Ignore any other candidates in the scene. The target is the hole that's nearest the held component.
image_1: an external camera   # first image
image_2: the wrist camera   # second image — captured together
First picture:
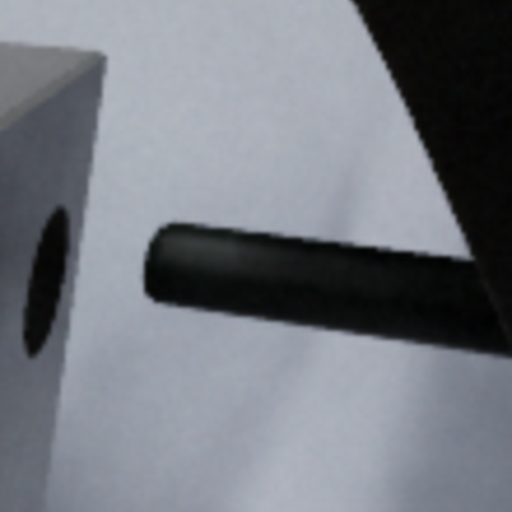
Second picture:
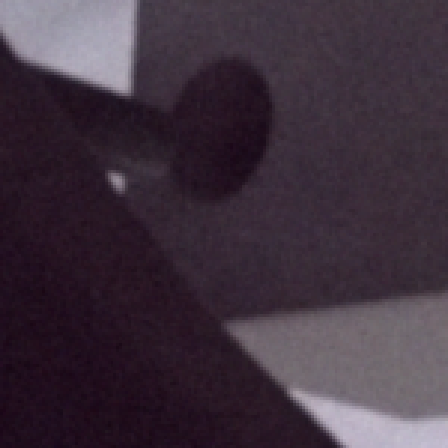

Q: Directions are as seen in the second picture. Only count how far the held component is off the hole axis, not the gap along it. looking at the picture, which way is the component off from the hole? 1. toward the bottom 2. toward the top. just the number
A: 1
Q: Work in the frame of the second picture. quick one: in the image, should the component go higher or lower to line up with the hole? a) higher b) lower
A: a
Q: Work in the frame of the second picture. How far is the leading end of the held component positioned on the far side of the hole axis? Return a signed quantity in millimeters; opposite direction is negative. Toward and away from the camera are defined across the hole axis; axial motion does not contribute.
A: -1.6
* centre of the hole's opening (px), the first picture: (46, 282)
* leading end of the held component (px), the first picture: (148, 260)
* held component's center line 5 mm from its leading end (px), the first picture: (246, 274)
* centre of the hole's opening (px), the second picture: (217, 130)
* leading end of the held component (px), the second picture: (156, 146)
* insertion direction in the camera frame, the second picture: [0.73, 0.22, 0.65]
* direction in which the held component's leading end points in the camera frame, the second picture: [0.72, 0.22, 0.66]
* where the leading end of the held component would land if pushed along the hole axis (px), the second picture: (225, 168)
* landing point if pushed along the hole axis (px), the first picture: (48, 246)
